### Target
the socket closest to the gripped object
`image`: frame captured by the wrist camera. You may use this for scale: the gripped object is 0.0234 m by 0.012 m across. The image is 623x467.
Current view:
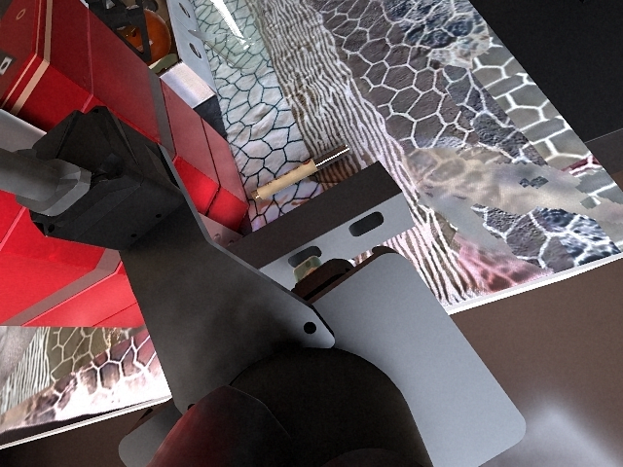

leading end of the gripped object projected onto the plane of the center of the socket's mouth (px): (303, 253)
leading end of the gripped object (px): (306, 266)

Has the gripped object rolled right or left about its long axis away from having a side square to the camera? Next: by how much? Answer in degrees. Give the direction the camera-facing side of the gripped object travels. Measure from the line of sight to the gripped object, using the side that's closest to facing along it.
19 deg left
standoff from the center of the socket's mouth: 14 mm
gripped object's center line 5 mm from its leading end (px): (308, 269)
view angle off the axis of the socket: 49 deg
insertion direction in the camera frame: [-0.22, -0.68, 0.70]
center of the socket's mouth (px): (304, 257)

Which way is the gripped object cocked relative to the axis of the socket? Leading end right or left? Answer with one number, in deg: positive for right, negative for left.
-4
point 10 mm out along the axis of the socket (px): (307, 266)

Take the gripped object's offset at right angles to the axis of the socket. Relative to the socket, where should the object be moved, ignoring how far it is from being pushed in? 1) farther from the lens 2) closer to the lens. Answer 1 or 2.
1

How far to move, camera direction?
5 mm away from the camera.
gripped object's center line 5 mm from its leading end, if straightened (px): (308, 270)

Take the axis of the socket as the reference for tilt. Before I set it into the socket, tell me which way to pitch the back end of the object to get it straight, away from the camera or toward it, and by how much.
Away from the camera by 12°
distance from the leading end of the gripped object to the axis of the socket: 5 mm
